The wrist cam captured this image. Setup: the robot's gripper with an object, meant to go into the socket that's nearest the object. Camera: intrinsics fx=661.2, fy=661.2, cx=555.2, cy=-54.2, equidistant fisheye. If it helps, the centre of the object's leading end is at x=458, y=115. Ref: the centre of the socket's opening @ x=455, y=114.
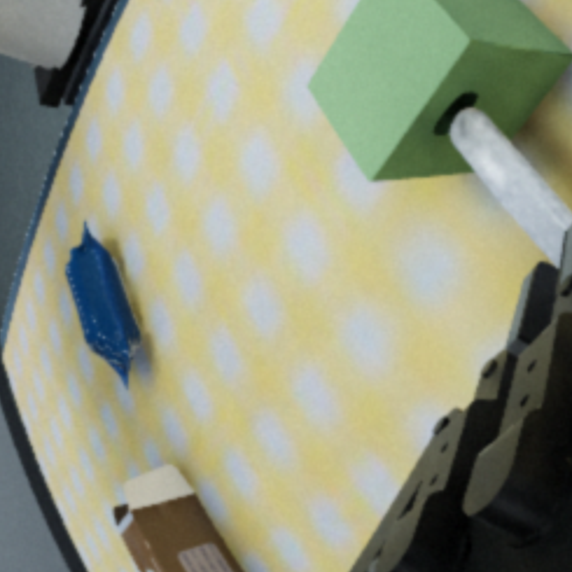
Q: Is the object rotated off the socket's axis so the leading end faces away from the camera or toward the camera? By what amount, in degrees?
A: Away, 3°
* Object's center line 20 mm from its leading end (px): x=493, y=159
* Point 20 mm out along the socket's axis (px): x=492, y=158
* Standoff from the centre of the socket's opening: 1.0 mm
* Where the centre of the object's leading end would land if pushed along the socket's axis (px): x=456, y=113
